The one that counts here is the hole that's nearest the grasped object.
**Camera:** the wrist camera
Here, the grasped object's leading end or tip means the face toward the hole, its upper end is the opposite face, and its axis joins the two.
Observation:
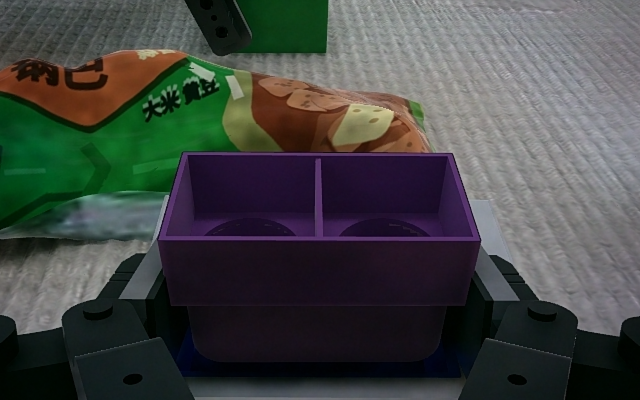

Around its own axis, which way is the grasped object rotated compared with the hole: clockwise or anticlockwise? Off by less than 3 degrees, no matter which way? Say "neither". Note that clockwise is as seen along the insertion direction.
neither
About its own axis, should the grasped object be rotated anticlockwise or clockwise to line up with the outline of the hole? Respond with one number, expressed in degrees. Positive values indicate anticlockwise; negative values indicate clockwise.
0
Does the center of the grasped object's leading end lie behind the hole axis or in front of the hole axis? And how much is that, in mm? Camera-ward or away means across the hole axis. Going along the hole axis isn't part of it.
0 mm
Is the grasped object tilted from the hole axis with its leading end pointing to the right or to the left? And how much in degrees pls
right, 1 degree
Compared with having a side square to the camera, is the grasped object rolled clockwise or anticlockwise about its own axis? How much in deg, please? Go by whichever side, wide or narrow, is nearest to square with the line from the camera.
anticlockwise, 2 degrees
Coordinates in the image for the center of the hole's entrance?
(310,317)
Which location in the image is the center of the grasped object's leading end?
(316,317)
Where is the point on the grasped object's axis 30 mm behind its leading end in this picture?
(318,225)
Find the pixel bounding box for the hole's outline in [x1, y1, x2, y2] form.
[170, 270, 448, 372]
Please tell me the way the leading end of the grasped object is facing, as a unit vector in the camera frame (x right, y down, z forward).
[-0.02, 0.79, 0.61]
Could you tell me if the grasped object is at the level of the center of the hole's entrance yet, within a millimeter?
yes
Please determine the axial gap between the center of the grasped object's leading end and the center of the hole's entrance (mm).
1 mm
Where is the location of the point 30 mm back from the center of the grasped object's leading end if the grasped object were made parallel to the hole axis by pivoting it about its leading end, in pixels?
(320,226)
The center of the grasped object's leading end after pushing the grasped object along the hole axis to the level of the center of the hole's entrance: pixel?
(316,319)
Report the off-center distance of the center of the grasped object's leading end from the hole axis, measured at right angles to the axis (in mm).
2 mm
